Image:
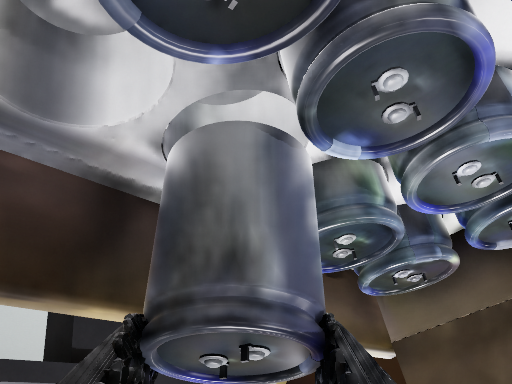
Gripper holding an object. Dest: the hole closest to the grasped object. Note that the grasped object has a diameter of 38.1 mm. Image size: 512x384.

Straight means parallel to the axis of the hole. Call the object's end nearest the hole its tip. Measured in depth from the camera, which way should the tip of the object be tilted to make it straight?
Toward the camera
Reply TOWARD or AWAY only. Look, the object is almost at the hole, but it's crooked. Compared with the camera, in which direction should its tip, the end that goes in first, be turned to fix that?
TOWARD
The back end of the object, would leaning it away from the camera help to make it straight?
Yes
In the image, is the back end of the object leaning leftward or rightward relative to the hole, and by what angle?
Leftward, 8°
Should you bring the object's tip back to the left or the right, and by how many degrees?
The left, 8°
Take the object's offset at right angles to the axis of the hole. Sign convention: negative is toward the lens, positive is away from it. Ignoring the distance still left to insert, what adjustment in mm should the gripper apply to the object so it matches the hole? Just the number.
-1.9
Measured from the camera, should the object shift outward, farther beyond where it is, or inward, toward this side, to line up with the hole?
Inward
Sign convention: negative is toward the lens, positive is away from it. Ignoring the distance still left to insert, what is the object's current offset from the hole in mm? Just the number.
1.9
